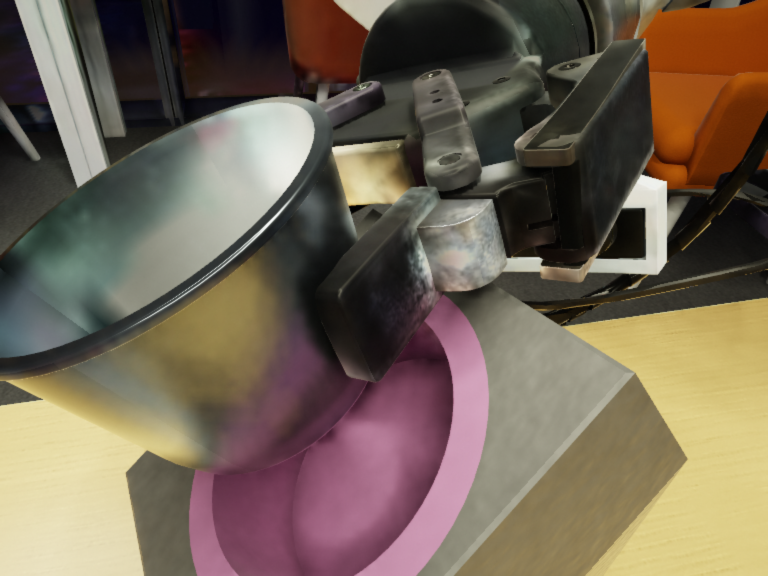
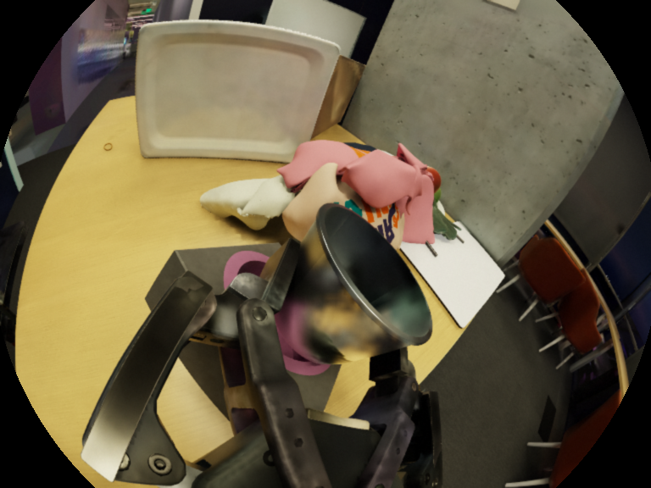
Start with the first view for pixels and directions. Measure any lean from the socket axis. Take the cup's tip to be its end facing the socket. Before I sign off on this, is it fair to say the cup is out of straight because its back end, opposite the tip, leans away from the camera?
No
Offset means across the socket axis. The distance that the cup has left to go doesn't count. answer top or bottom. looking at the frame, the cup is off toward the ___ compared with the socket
top
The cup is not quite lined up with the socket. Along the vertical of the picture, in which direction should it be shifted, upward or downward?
Downward
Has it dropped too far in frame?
No
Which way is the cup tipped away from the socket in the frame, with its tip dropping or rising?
dropping
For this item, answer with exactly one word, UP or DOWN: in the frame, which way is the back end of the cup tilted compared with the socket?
UP
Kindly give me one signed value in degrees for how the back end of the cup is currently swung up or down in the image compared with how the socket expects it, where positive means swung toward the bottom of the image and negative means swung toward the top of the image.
-13°
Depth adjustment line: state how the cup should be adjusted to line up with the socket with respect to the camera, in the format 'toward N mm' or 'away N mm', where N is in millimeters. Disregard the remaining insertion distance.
toward 14 mm
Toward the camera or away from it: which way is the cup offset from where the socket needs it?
Away
